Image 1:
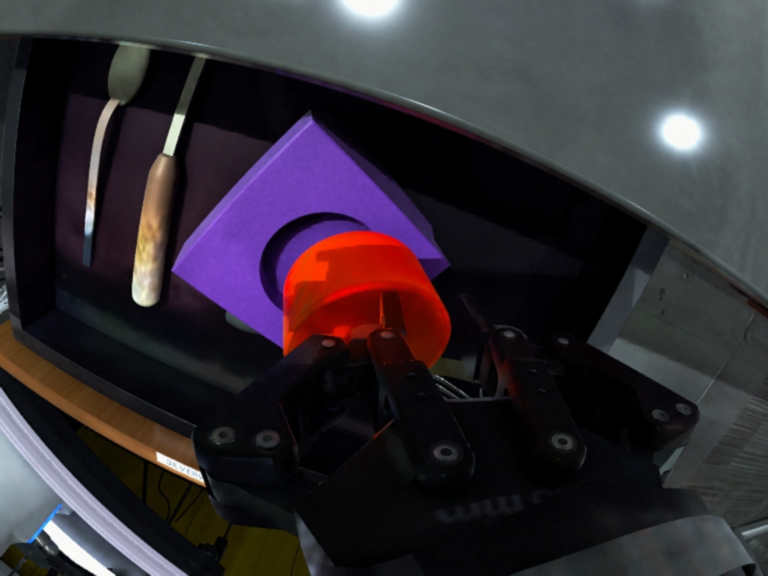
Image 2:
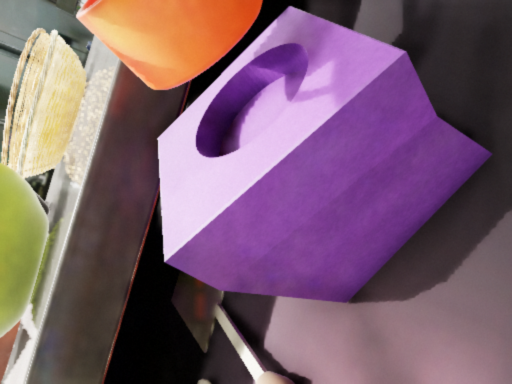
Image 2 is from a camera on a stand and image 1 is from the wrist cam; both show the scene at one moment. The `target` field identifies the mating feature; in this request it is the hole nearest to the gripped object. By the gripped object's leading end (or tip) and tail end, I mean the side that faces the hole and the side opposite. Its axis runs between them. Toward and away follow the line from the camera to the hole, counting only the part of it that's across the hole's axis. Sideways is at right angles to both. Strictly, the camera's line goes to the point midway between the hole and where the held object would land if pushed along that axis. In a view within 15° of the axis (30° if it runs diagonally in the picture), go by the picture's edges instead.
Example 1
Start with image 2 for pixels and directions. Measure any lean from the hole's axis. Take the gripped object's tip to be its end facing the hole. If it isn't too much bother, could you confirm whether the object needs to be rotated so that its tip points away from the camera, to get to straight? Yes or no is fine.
No
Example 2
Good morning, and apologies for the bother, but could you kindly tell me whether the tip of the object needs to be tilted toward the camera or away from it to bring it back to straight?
Toward
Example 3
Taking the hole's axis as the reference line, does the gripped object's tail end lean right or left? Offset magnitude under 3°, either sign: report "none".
right
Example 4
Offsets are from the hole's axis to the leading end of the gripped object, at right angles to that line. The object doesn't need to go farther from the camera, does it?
No, it doesn't.
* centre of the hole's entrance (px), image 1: (323, 271)
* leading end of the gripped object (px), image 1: (353, 287)
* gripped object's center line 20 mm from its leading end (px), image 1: (362, 322)
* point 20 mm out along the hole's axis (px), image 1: (327, 296)
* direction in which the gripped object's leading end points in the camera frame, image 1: [-0.23, -0.65, 0.73]
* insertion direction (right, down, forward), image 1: [-0.20, -0.56, 0.81]
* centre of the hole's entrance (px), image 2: (246, 98)
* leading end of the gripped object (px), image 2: (204, 41)
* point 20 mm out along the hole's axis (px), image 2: (212, 62)
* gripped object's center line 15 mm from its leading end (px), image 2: (179, 7)
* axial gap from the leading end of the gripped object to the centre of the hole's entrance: 24.4 mm
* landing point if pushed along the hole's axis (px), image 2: (244, 85)
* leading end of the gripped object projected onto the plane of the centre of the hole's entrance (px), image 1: (346, 257)
